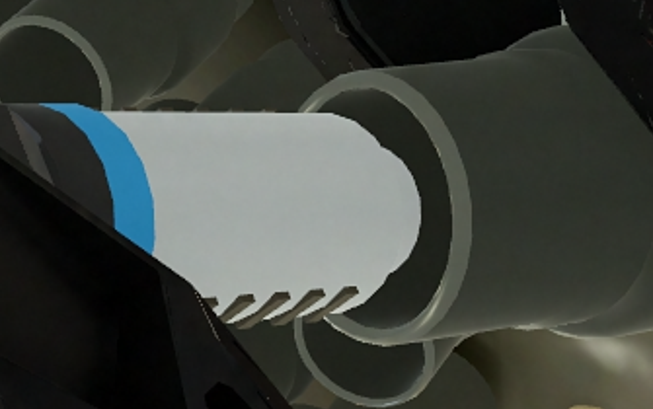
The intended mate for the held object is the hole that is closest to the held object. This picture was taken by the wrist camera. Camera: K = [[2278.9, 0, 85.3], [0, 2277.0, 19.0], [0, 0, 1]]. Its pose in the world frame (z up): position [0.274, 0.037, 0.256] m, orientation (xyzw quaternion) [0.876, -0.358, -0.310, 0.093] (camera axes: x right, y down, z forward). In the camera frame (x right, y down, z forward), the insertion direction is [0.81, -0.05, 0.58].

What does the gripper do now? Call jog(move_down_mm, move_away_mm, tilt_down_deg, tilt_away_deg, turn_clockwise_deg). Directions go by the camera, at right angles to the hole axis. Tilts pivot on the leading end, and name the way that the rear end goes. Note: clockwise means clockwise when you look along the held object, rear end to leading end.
jog(-0.2, 2.6, 3, 9, 0)
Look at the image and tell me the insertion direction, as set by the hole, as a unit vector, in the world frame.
[0.12, -0.49, -0.86]
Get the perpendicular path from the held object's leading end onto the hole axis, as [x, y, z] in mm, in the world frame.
[-2.3, 1.0, -0.9]
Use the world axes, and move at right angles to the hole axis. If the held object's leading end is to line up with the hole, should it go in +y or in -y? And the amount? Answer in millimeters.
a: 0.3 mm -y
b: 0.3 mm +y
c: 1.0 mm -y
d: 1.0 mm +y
d
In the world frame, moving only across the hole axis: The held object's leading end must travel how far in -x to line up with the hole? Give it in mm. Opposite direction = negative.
+2.3
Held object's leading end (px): (367, 211)
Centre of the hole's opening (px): (362, 209)
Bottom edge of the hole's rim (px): (379, 331)
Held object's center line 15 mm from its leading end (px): (230, 216)
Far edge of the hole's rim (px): (284, 219)
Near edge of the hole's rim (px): (448, 198)
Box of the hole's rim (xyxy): [282, 87, 449, 330]
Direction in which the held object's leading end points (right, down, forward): [0.72, 0.03, 0.69]
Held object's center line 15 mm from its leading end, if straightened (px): (209, 231)
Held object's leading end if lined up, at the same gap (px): (343, 211)
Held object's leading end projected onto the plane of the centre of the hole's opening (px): (386, 208)
